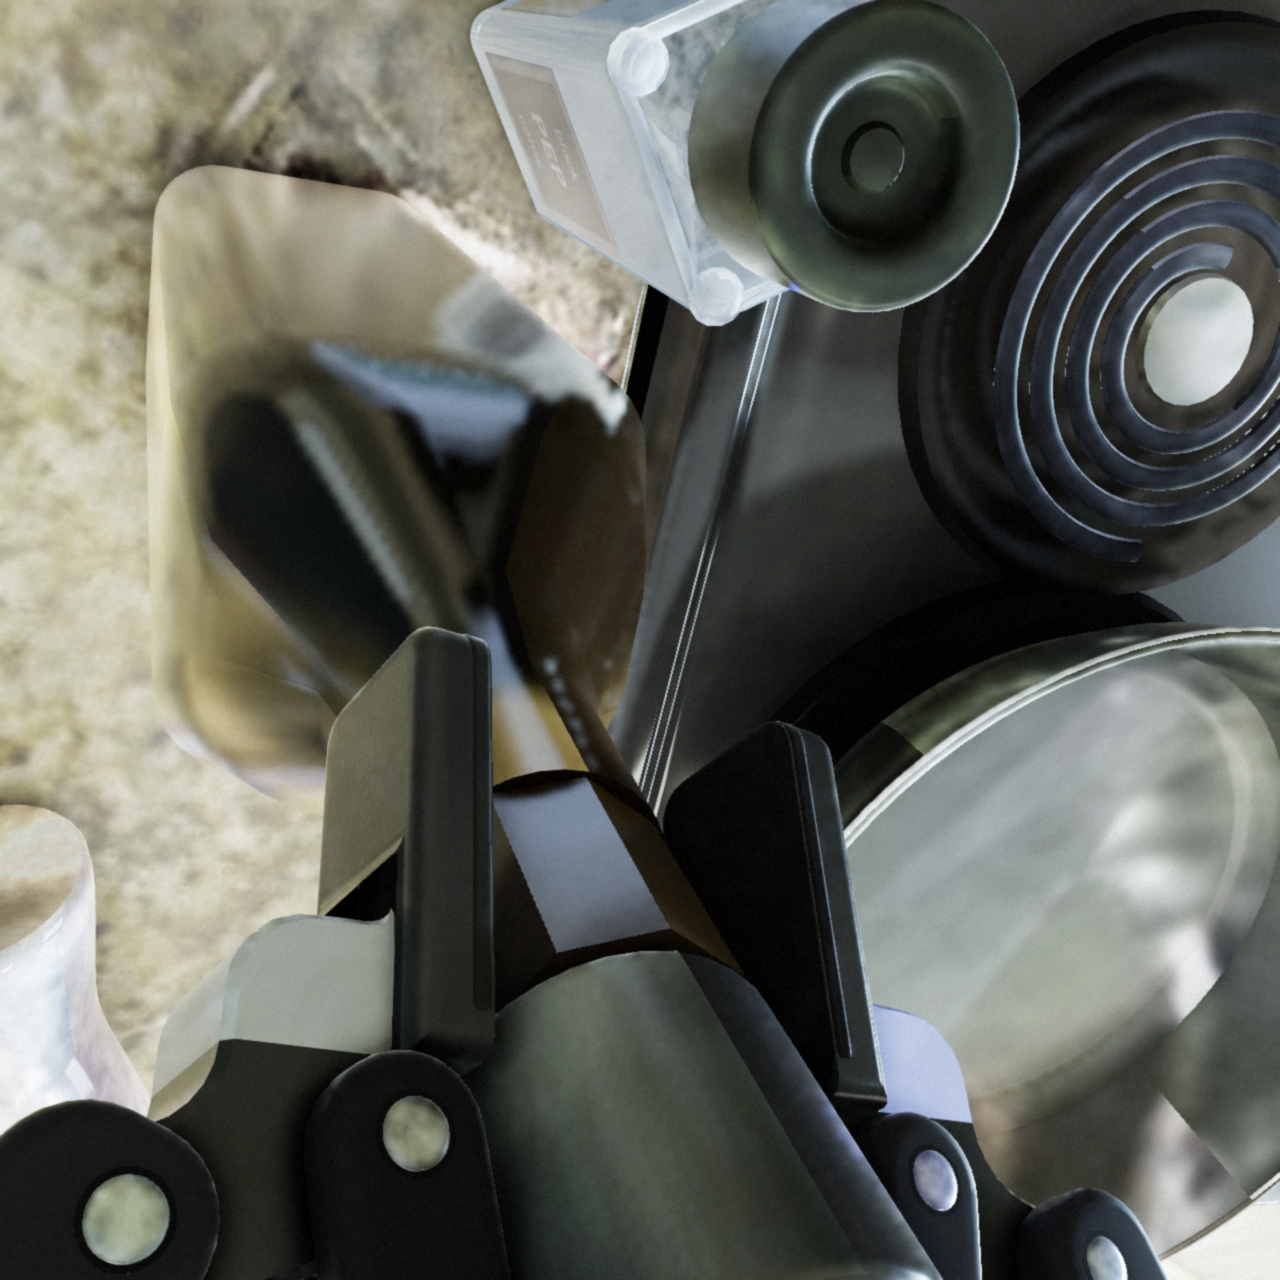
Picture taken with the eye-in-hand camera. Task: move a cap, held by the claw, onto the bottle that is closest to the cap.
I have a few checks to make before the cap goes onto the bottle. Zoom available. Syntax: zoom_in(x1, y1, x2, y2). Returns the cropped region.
zoom_in(320, 770, 830, 1280)
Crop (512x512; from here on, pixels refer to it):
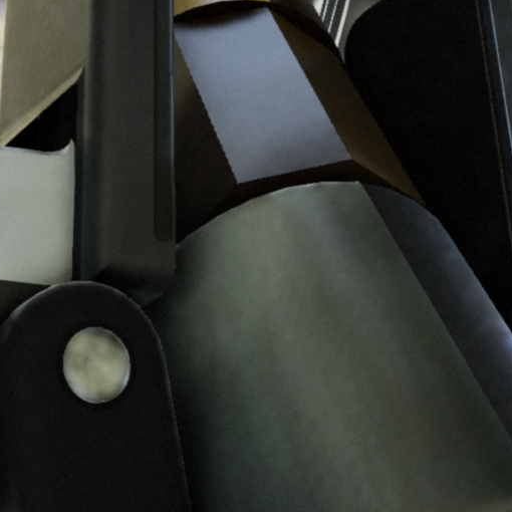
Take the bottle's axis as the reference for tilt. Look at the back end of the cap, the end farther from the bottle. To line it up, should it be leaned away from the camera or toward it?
Toward it
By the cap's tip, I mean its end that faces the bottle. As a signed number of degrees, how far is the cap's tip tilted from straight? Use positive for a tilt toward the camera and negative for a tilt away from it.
+3°
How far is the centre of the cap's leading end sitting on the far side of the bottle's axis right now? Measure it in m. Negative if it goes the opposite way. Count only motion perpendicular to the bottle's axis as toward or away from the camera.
0.0002
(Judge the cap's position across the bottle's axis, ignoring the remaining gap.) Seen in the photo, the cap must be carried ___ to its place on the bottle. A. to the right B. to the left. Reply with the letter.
A
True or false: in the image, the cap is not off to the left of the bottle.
False
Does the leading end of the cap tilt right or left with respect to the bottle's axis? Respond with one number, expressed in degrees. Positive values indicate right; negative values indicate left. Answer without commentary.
-1
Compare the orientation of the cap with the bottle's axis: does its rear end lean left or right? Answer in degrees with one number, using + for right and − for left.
1
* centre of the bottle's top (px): (297, 281)
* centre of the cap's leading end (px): (284, 319)
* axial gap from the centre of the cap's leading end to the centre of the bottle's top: 0.0031 m
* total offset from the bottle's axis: 0.0022 m
